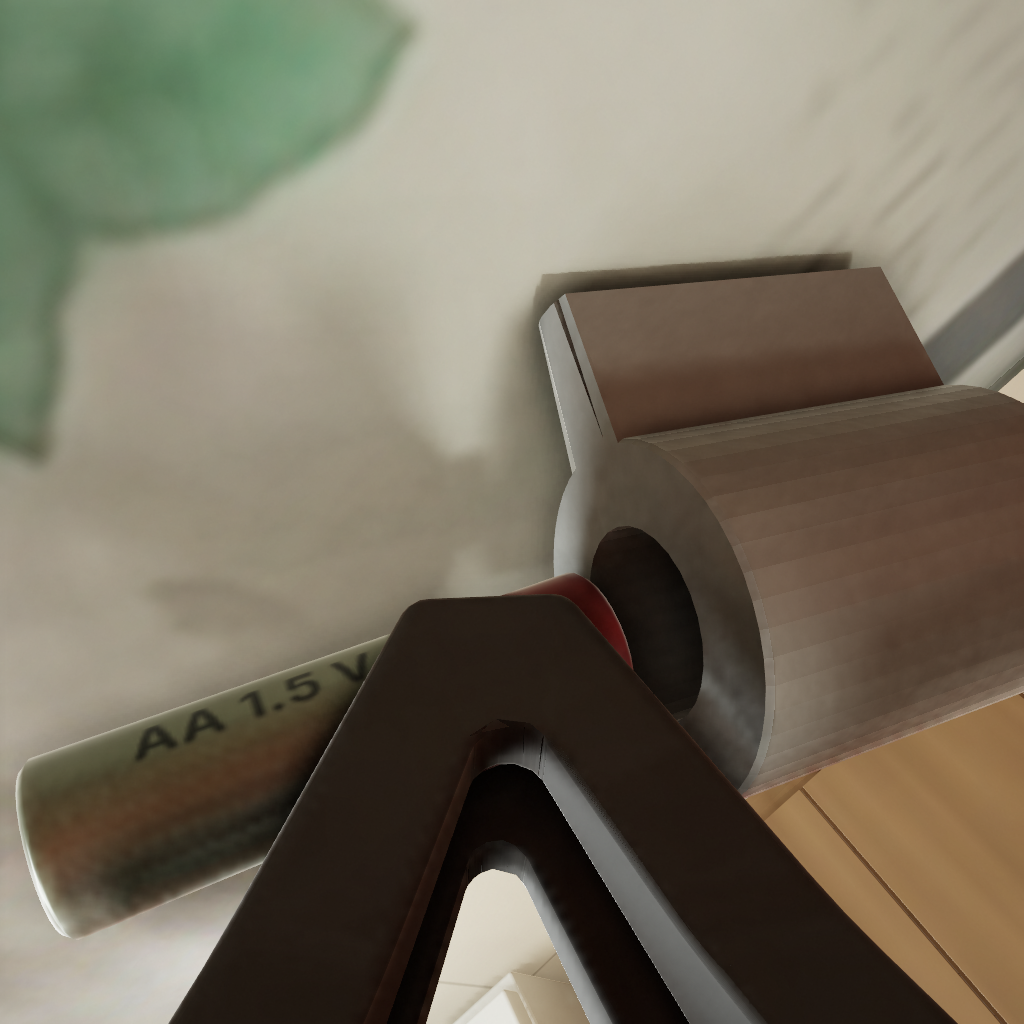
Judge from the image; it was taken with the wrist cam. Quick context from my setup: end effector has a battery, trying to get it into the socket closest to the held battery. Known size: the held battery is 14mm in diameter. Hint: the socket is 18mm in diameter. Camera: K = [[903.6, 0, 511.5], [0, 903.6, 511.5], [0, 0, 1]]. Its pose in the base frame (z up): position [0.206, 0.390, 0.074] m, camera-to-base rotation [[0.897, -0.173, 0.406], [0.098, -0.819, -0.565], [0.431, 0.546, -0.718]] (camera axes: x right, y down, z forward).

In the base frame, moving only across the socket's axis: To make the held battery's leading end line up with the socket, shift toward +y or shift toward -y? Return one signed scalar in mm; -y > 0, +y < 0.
-4.4

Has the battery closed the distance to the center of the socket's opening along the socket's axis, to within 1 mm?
Yes

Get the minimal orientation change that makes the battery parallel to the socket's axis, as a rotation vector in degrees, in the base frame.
[0, -1, -7]
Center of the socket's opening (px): (641, 624)

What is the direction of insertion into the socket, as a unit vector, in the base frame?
[1.00, 0.00, 0.00]
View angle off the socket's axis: 60°

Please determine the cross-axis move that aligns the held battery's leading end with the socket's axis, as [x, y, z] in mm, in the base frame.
[0.0, 4.4, 3.5]
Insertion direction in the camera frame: [0.90, -0.17, 0.41]
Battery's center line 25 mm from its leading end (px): (357, 732)

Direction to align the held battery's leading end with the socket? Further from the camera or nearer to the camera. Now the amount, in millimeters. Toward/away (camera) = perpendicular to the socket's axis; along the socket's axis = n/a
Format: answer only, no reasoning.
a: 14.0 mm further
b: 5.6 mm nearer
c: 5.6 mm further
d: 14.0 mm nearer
b

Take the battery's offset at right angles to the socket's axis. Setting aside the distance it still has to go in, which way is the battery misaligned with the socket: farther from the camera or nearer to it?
Farther

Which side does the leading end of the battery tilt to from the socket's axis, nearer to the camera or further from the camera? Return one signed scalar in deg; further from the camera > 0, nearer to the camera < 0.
-5

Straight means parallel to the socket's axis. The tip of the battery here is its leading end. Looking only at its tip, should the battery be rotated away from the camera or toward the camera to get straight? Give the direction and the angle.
Away from the camera, 5°

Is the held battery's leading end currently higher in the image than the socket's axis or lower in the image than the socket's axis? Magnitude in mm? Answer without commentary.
0.3 mm lower
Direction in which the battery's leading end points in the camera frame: [0.90, -0.28, 0.34]
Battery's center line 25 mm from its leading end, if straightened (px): (354, 705)

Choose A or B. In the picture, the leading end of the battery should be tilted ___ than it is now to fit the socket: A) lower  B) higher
A

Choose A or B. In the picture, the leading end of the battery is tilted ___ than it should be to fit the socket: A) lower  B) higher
B
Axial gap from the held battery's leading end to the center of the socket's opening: 0.6 mm
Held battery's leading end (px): (608, 636)
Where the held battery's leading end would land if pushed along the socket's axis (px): (613, 635)
